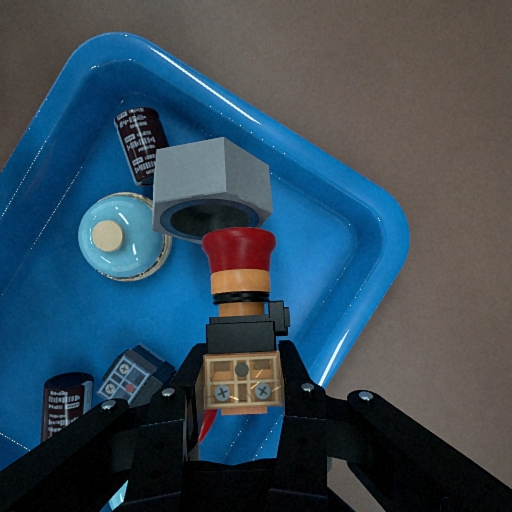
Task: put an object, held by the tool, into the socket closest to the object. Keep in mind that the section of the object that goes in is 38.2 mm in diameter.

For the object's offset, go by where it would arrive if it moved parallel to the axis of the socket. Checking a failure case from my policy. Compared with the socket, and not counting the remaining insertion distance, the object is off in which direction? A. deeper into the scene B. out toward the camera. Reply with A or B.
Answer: B
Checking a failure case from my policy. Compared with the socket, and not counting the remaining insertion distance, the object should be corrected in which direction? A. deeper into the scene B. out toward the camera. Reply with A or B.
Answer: A
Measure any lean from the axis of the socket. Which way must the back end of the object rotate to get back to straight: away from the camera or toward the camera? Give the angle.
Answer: Toward the camera, 6°
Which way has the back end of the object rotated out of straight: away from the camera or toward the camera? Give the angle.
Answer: Away from the camera, 6°
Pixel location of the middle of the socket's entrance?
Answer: (210, 222)
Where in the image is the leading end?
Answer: (238, 235)
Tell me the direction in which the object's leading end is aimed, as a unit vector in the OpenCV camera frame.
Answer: [-0.05, -0.98, 0.21]
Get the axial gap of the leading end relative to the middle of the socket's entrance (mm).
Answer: 10.9 mm
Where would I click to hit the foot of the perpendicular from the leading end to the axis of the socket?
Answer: (211, 241)
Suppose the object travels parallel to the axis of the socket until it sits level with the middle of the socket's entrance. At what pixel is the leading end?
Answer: (237, 216)
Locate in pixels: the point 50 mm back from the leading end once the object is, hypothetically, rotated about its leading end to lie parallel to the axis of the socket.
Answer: (244, 334)
